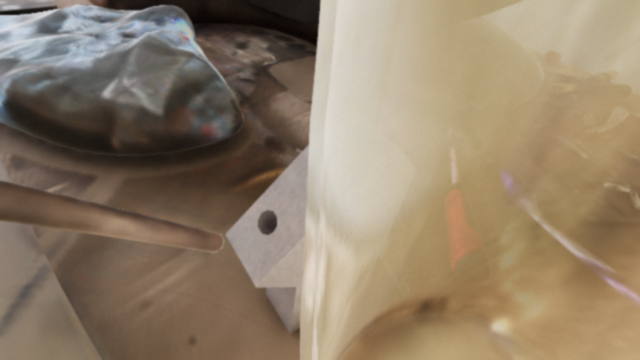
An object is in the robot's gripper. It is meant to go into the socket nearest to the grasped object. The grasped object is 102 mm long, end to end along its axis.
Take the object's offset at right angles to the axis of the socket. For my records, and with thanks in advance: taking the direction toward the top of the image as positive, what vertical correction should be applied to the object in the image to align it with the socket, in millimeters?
+8 mm
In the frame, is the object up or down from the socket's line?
It's down from the line in the frame.
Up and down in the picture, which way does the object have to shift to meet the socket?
Up
